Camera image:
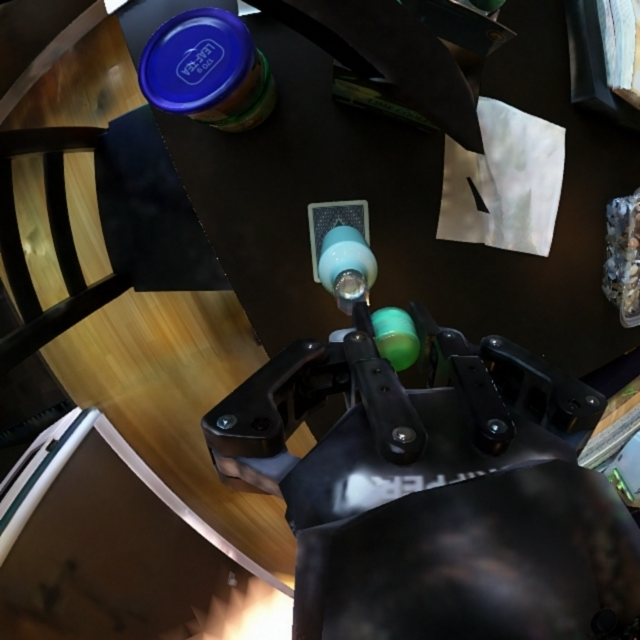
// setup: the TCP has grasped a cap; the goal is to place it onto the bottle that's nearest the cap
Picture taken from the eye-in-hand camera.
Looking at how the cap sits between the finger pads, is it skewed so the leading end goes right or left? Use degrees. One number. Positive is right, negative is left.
0
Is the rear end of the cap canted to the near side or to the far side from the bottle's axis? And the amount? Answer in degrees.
8° to the far side
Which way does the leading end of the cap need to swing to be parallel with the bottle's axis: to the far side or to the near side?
Far side
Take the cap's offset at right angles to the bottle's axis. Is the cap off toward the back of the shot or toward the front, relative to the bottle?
Toward the back
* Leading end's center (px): (388, 328)
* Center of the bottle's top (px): (352, 300)
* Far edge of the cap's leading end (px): (393, 347)
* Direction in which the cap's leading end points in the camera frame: [0.02, -0.53, 0.85]
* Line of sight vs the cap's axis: 35°
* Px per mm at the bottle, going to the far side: 1.5
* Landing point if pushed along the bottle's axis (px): (379, 301)
